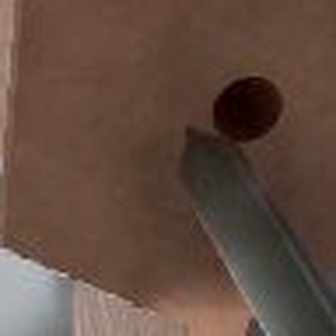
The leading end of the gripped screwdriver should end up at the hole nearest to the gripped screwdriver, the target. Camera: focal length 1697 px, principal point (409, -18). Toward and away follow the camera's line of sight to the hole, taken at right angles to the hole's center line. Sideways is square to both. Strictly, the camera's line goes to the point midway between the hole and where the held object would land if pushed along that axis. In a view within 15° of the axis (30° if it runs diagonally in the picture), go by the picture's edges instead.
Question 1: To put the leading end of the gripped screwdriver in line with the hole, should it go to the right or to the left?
right
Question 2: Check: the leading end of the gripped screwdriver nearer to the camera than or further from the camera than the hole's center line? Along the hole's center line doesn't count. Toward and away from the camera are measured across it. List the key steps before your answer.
Leading end at (186, 126), hole at (247, 109)
Gap along the axis ≈ 4.3 mm
Pushed straight in, it lands at (171, 103)
Its miss has a component of 49.5 px nearer to the camera
Scale that way ≈ 9.78 px/mm
Offset = 49.5 / 9.78 = 5.1 mm
Answer: nearer
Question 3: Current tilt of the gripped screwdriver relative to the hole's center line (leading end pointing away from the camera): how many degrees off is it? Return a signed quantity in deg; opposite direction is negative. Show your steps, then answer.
If it were straight, the gripped screwdriver would be seen about 33° from end-on
It's seen about 35° from end-on
Its rear end leans 35 - 33 = 2° further from the camera, so its leading end points nearer to the camera
Answer: -2
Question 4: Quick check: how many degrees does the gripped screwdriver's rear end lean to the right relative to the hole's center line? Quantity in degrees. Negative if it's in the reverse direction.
-1
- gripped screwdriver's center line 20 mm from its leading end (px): (266, 259)
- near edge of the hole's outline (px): (230, 84)
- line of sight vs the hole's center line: 34°
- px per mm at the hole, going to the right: 11.6
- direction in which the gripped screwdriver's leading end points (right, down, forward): [-0.40, -0.42, 0.82]
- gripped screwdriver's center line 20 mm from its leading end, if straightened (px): (269, 251)
